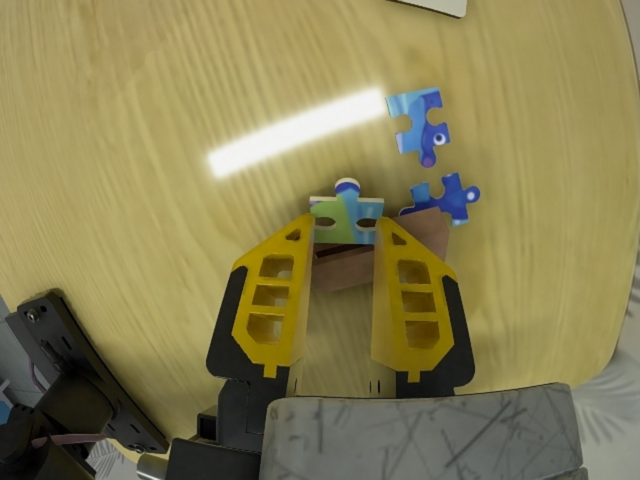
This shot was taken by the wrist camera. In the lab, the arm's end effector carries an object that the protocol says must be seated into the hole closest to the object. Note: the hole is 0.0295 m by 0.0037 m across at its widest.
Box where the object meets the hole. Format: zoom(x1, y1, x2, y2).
zoom(280, 160, 400, 280)
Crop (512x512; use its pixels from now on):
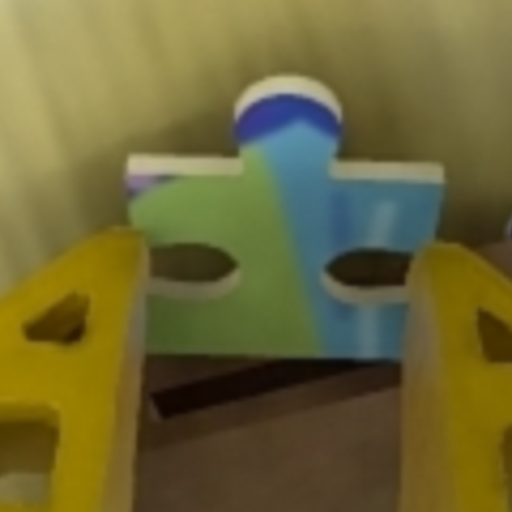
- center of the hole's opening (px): (281, 374)
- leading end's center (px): (277, 348)
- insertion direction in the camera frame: [0.25, 0.54, 0.81]
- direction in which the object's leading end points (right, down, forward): [0.04, 0.54, 0.84]
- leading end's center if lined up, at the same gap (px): (273, 350)
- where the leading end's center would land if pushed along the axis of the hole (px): (285, 372)
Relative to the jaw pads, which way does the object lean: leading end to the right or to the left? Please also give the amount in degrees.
right, 1.6 degrees
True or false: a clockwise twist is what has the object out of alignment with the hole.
True
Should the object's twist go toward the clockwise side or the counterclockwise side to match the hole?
counterclockwise
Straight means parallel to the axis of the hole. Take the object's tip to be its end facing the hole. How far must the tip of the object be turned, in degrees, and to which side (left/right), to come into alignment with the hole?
11.8 degrees, right
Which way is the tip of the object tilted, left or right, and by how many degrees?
Left, 11.8 degrees
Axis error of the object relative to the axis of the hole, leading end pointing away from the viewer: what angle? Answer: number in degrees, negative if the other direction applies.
3.7
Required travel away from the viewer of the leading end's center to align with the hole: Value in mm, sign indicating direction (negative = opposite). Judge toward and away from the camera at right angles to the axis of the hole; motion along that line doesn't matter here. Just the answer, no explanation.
-0.1
